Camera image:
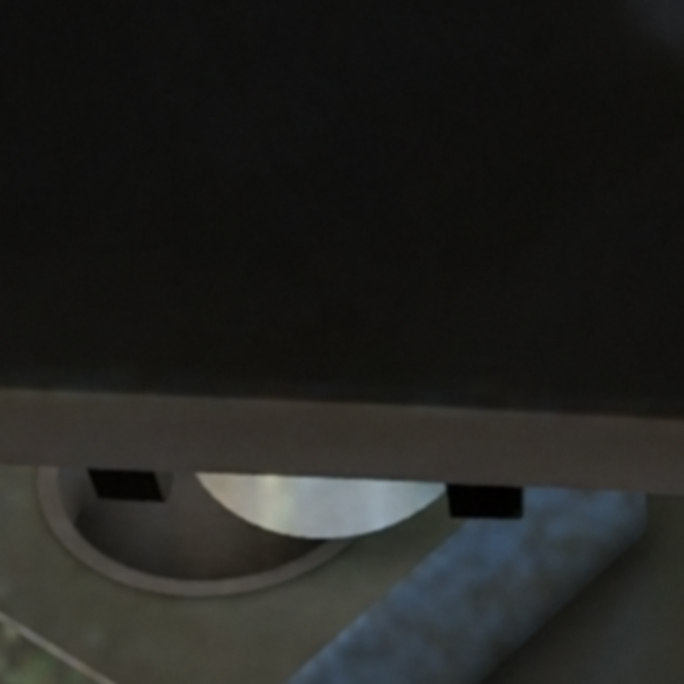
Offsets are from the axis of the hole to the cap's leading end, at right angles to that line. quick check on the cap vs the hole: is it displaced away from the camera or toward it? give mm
toward the camera, 2.7 mm
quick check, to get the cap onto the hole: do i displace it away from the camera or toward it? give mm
away from the camera, 2.7 mm
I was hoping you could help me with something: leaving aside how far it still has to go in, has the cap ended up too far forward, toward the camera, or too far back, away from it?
forward
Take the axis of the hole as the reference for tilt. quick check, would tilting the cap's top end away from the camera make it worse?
no
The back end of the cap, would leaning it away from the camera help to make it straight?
Yes
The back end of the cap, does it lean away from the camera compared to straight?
No
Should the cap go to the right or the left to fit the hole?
It should go to the left.
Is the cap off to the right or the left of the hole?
It's off to the right.
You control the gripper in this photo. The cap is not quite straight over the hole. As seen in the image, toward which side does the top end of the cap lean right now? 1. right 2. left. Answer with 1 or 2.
2
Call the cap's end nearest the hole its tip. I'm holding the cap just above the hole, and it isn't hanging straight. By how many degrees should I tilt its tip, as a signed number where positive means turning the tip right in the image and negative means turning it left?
-3°
